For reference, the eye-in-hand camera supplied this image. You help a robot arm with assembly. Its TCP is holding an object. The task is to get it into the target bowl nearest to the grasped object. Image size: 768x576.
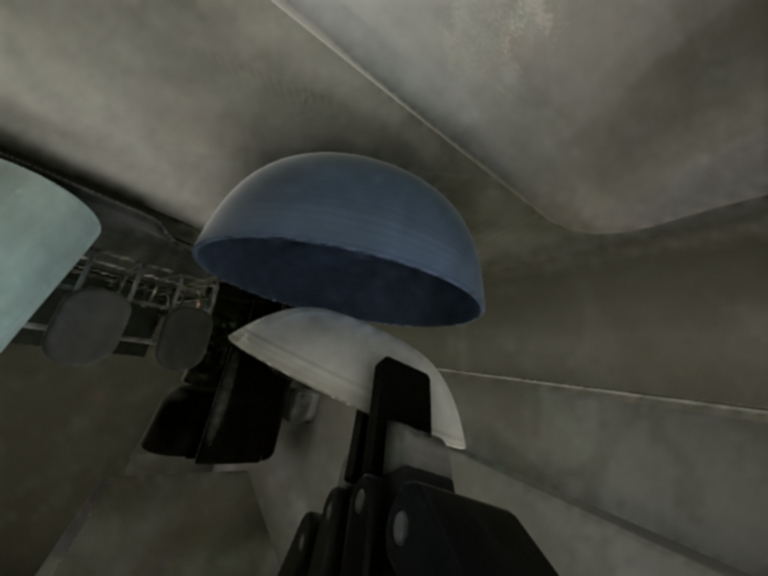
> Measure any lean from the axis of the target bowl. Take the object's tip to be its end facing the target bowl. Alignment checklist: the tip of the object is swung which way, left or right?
right
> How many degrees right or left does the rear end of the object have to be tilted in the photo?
15° right.
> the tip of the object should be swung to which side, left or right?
left
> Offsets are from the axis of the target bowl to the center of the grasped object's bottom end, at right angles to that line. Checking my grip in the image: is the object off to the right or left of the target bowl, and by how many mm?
Right, 20 mm
